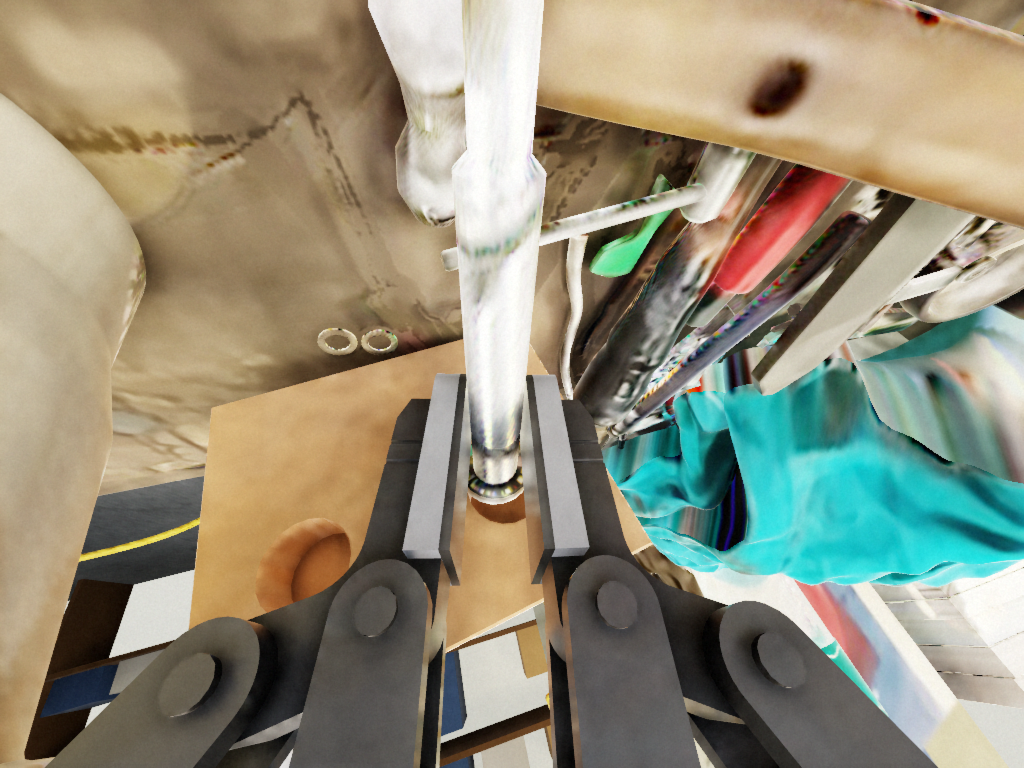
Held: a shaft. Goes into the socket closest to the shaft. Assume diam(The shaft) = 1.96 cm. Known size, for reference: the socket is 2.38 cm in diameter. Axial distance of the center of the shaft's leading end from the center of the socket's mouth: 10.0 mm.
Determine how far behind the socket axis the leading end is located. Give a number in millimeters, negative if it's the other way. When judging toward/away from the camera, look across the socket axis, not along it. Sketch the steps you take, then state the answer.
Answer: Leading end at (495,472), socket at (505,483)
Gap along the axis ≈ 10.0 mm
Pushed straight in, it lands at (495,484)
Its miss has a component of 1.8 px toward the viewer
Scale that way ≈ 3.16 px/mm
Offset = 1.8 / 3.16 = 0.6 mm
=> -0.6
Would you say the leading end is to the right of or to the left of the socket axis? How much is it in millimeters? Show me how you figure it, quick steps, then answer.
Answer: Leading end at (495,472), socket at (505,483)
Gap along the axis ≈ 10.0 mm
Pushed straight in, it lands at (495,484)
Its miss has a component of 9.9 px to the left
Scale that way ≈ 3.21 px/mm
Offset = 9.9 / 3.21 = 3.1 mm
=> 3.1 mm left
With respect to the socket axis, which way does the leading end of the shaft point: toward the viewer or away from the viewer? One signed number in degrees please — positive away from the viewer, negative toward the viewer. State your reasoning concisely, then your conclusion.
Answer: If it were straight, the shaft would be seen about 21° from end-on
It's seen about 30° from end-on
Its back end leans 30 - 21 = 9° away from the viewer, so its leading end points toward the viewer
=> -9
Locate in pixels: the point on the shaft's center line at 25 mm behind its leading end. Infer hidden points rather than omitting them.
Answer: (495,418)
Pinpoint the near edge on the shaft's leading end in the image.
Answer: (493,506)
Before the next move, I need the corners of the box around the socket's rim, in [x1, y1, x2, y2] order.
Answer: [467, 448, 542, 523]
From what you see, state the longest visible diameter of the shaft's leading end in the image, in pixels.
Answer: 68
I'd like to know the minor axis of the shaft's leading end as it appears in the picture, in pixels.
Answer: 61
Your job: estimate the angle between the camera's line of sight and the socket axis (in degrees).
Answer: 20
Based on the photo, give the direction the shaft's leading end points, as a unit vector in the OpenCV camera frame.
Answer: [-0.04, 0.70, 0.71]
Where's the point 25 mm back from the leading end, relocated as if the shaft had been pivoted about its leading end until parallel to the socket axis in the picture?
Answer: (494,431)
